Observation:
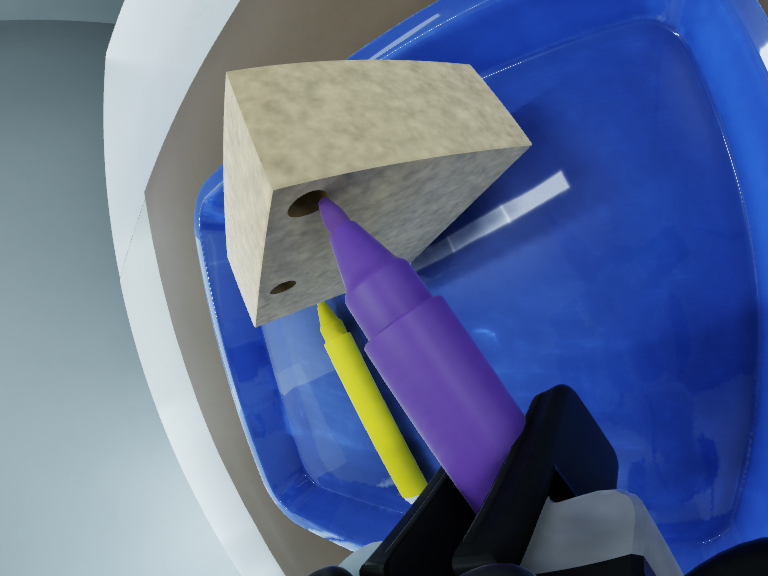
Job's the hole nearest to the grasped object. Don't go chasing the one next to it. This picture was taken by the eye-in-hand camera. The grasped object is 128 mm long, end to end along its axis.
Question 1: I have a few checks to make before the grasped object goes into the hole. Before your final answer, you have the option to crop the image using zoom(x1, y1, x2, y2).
zoom(210, 100, 450, 340)
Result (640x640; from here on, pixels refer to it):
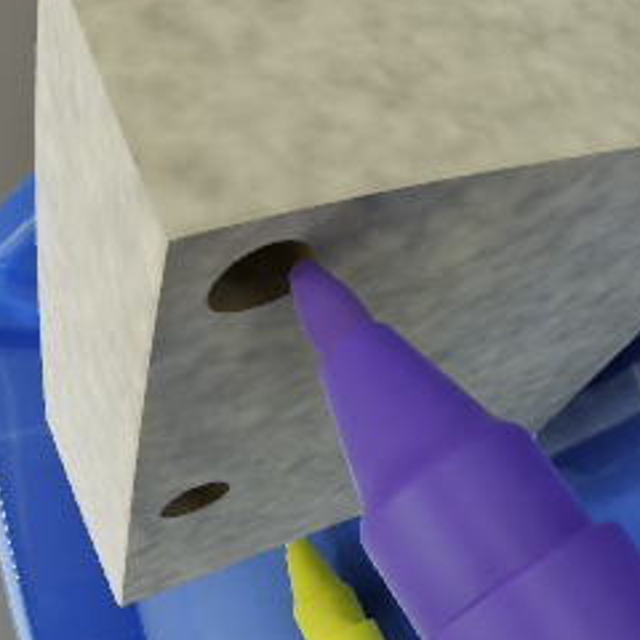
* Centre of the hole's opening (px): [264, 277]
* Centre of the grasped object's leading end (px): [297, 263]
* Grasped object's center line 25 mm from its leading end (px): [496, 556]
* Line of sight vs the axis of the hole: 63 degrees
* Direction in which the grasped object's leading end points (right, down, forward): [-0.54, -0.80, 0.24]
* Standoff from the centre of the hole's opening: 0.2 mm
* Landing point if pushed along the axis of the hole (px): [296, 260]
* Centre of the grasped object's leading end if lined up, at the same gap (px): [265, 280]
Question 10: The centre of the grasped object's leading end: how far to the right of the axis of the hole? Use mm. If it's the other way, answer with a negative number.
2.6
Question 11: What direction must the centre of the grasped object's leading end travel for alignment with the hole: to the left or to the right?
Left
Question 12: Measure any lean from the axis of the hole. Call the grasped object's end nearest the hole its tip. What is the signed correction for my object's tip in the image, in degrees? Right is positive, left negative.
7°
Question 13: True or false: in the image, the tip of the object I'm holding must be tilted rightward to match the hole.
True
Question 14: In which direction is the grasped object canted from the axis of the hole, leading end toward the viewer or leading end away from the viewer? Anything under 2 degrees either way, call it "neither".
Away
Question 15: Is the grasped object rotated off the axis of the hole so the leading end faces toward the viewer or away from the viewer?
Away
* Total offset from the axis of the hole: 2.6 mm
